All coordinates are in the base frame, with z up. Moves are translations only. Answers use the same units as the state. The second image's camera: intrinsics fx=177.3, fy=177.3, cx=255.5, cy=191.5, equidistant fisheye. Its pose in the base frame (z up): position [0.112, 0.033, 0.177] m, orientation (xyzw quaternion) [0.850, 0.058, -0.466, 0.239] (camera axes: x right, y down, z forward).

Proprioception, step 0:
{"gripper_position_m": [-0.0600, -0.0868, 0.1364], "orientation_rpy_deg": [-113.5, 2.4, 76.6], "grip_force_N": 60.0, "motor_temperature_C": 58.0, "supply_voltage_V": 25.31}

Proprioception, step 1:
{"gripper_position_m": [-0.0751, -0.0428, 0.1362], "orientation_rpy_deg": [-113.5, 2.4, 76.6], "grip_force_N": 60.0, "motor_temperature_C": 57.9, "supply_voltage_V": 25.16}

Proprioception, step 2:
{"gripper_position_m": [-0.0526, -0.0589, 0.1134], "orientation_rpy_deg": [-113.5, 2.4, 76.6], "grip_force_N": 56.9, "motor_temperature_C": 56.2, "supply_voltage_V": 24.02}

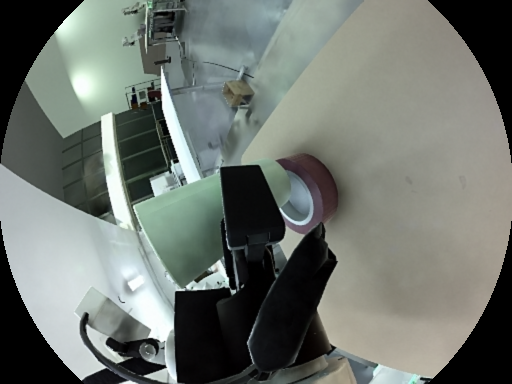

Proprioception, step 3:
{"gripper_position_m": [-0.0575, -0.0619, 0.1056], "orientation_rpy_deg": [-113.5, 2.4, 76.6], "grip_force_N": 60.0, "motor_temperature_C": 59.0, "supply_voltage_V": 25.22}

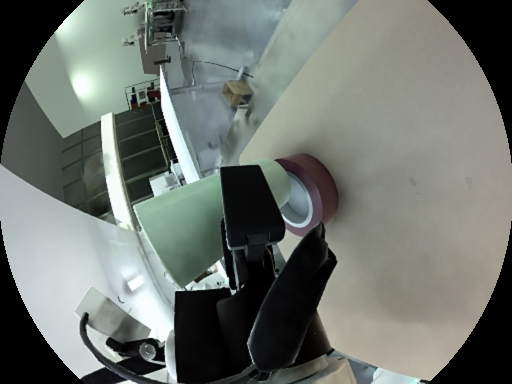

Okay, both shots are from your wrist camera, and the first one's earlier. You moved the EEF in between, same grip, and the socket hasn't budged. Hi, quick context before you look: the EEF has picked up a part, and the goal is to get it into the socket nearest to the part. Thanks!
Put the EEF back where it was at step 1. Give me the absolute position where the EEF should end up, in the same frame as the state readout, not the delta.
[-0.0751, -0.0428, 0.1362]
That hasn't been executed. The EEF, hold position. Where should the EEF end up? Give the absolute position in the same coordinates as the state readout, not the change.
[-0.0575, -0.0619, 0.1056]
